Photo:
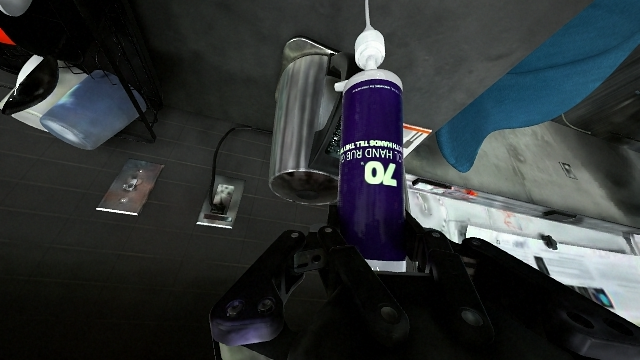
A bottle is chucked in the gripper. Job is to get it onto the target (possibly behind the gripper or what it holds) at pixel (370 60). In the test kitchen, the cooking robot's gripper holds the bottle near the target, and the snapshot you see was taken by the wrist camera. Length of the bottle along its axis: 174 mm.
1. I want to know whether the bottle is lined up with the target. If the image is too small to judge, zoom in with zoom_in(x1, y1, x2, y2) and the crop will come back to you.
zoom_in(310, 20, 460, 170)
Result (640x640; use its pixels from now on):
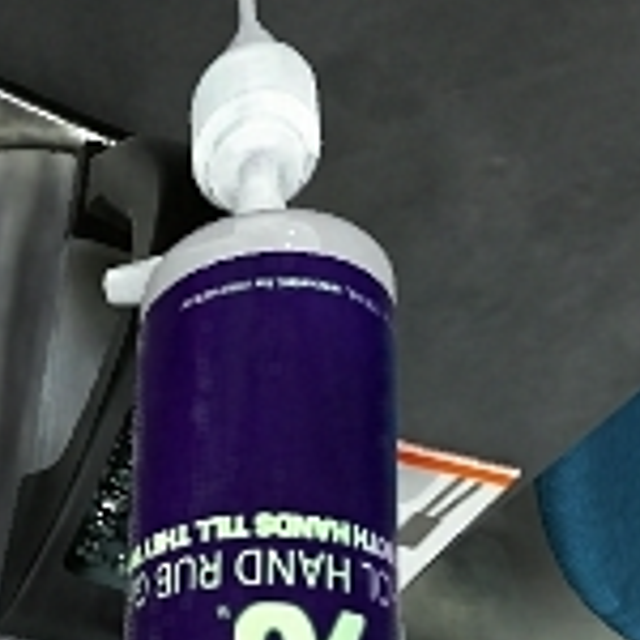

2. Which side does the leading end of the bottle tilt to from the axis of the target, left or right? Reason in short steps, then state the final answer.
Leading end at (263, 287)
50 mm back along its center line: (259, 525)
If it were straight, that would be at (276, 486)
The difference has a component of 20.3 px left
At about 5.92 px/mm, that's 20.3 / 5.92 = 3.4 mm
Its tail end leans asin(3.4 / 50) = 4° that way, so its leading end points right
Answer: Right

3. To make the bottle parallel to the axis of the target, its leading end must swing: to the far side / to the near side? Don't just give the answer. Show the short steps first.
If it were straight, the bottle would be seen about 38° from end-on
It's seen about 53° from end-on
Its tail end leans 53 - 38 = 15° to the far side, so its leading end points to the near side
Answer: Far side

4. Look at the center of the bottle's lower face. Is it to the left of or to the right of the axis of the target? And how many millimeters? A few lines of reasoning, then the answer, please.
Leading end at (263, 287), target at (256, 173)
Gap along the axis ≈ 34.1 mm
Pushed straight on, it lands at (256, 180)
Its miss has a component of 0.7 px left
Scale that way ≈ 4.94 px/mm
Offset = 0.7 / 4.94 = 0.1 mm
Answer: 0.1 mm left

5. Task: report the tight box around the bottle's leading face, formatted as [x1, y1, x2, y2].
[149, 201, 384, 355]

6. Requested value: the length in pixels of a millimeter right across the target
5.0

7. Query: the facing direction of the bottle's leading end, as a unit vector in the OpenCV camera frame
[0.07, -0.97, 0.24]

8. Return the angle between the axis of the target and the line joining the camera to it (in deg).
32

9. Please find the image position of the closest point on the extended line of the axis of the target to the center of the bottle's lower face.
(263, 280)
